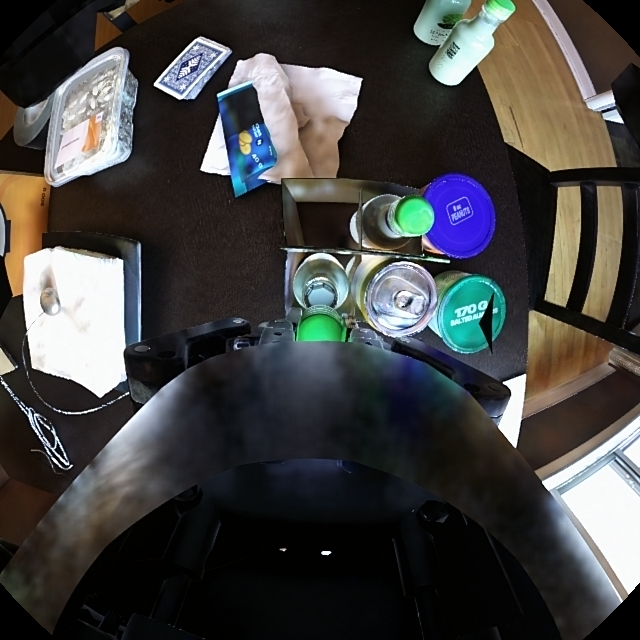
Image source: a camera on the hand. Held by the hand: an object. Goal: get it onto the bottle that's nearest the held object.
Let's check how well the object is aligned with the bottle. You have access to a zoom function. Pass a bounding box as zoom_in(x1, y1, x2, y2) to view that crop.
zoom_in(240, 250, 360, 370)
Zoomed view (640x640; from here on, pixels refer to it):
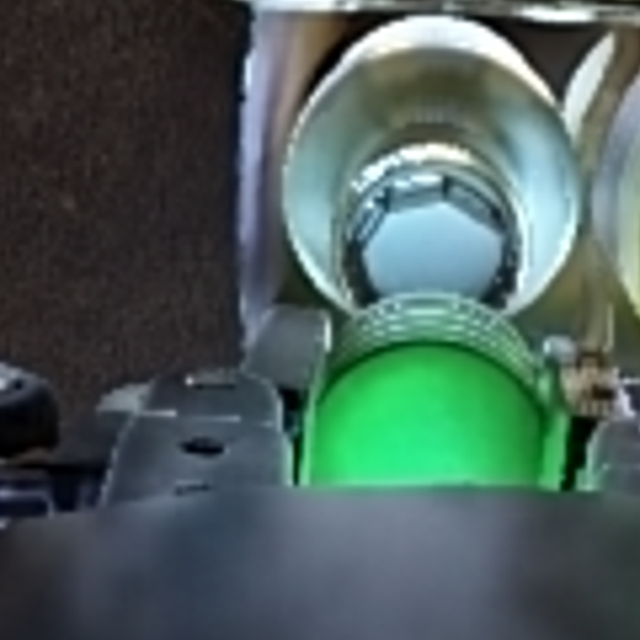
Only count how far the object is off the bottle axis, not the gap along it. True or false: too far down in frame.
True
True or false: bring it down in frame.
False
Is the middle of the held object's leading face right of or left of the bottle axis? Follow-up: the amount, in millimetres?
Left, 0.5 mm
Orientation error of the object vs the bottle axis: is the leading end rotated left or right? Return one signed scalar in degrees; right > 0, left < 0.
0
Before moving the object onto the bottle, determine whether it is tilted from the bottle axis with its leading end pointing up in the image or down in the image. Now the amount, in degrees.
Up, 3 degrees
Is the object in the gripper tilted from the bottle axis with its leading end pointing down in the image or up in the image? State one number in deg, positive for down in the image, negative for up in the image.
-3
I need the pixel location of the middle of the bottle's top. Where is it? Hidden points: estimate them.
[432, 278]
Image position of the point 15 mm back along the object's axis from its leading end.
[426, 447]
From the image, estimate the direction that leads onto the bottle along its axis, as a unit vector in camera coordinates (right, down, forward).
[0.01, -0.27, 0.96]
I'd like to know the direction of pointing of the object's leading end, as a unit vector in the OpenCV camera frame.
[0.01, -0.32, 0.95]
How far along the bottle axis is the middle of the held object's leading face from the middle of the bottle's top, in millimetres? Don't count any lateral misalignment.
Unclear from nearly end-on: roughly 0 to 18 mm. A look from the side would help.
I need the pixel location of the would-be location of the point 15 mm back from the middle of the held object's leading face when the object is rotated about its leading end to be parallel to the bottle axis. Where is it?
[427, 440]
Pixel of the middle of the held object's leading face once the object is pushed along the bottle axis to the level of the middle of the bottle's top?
[428, 385]
